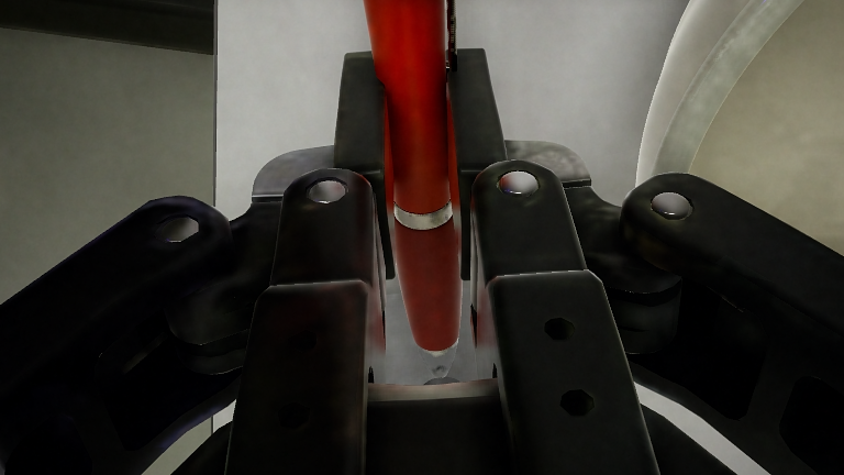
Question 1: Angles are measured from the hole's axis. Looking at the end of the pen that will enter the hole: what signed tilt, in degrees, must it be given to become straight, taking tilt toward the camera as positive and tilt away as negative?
4.6°
